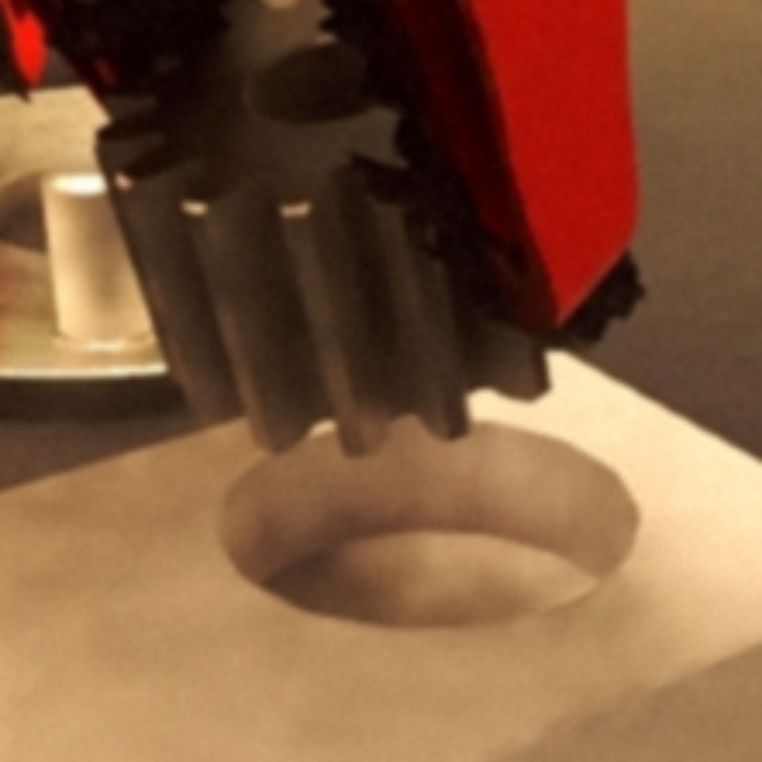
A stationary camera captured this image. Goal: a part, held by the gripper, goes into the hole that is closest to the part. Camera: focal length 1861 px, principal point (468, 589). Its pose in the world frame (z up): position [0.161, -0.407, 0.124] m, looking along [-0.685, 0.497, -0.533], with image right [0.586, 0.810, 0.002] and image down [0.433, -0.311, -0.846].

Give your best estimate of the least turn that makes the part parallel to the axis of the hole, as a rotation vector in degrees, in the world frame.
[-14, -3, 0]

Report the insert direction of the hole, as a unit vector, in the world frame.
[0.00, 0.00, -1.00]

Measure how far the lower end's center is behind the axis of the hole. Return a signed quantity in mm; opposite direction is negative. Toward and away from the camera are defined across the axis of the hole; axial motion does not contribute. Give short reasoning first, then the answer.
Lower end at (389, 318), hole at (428, 512)
Gap along the axis ≈ 23.9 mm
Pushed straight in, it lands at (394, 537)
Its miss has a component of 23.9 px toward the viewer
Scale that way ≈ 4.93 px/mm
Offset = 23.9 / 4.93 = 4.8 mm
Answer: -4.8

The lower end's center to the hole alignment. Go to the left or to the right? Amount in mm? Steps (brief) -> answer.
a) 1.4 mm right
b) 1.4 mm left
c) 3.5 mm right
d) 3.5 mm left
Lower end at (389, 318), hole at (428, 512)
Gap along the axis ≈ 23.9 mm
Pushed straight in, it lands at (394, 537)
Its miss has a component of 34.6 px to the left
Scale that way ≈ 9.81 px/mm
Offset = 34.6 / 9.81 = 3.5 mm
Answer: c

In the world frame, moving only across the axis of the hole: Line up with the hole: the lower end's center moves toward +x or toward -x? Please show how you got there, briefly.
Move to the right ≈ 3.5 mm, along [0.56, 0.83, 0.00]
Move away from the viewer ≈ 4.8 mm, along [-0.83, 0.56, 0.00]
x: 3.5 × 0.56 + 4.8 × -0.83 = -2.0 mm
Answer: -x

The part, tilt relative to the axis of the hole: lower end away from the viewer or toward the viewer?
Away

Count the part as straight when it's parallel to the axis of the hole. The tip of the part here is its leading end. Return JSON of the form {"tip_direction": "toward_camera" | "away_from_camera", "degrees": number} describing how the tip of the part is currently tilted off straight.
{"tip_direction": "away_from_camera", "degrees": 10}

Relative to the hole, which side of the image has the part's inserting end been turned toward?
Right

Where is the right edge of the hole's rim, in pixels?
(639, 509)

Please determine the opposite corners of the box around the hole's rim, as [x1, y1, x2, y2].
[218, 416, 639, 628]

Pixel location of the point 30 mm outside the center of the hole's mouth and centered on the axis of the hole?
(425, 237)

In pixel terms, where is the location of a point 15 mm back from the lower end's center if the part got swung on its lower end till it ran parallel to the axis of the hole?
(385, 164)

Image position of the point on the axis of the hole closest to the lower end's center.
(425, 297)

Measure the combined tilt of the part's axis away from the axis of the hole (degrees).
14
